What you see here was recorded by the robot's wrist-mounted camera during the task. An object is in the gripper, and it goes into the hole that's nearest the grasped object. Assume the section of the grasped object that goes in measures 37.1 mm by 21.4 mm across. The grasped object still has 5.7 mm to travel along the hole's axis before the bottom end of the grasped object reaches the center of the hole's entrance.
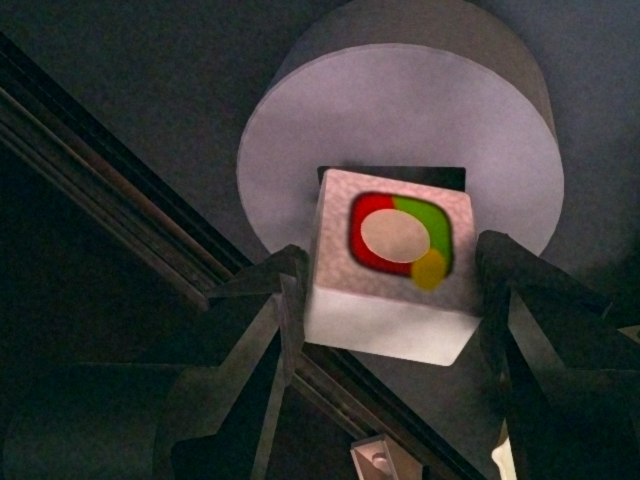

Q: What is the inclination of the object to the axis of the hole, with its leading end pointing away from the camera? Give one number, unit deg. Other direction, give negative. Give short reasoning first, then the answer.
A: Leading end at [389, 207]
30 mm back along its center line: [386, 303]
If it were straight, that would be at [373, 288]
The difference has a component of 13.4 px away from the camera
At about 3.15 px/mm, that's 13.4 / 3.15 = 4.3 mm
Its rear end leans asin(4.3 / 30) = 8° that way, so its leading end points towards the camera
Answer: -8
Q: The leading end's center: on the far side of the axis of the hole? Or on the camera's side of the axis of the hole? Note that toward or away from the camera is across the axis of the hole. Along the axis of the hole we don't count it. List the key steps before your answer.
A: Leading end at [389, 207], hole at [391, 201]
Gap along the axis ≈ 5.7 mm
Pushed straight in, it lands at [391, 194]
Its miss has a component of 7.1 px towards the camera
Scale that way ≈ 3.04 px/mm
Offset = 7.1 / 3.04 = 2.3 mm
Answer: Camera's side
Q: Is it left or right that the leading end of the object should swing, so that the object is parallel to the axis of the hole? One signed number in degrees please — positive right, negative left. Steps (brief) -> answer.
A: Leading end at [389, 207]
30 mm back along its center line: [386, 303]
If it were straight, that would be at [373, 288]
The difference has a component of 15.3 px right
At about 4.52 px/mm, that's 15.3 / 4.52 = 3.4 mm
Its rear end leans asin(3.4 / 30) = 7° that way, so its leading end points left
Answer: 7
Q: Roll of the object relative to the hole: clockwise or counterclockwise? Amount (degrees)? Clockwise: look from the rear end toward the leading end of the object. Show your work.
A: Across its leading end, its midline runs from [319, 194] to [457, 219]
Matched to the hole, that would run from [319, 209] to [461, 205]
So it's rolled about 17° clockwise
Answer: Clockwise, 17°
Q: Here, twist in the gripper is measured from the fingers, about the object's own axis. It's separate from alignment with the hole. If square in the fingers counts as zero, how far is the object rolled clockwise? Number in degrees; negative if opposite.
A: 14
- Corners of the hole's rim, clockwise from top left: [316, 165], [466, 166], [463, 236], [325, 232]
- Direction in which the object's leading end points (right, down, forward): [0.09, -0.75, 0.65]
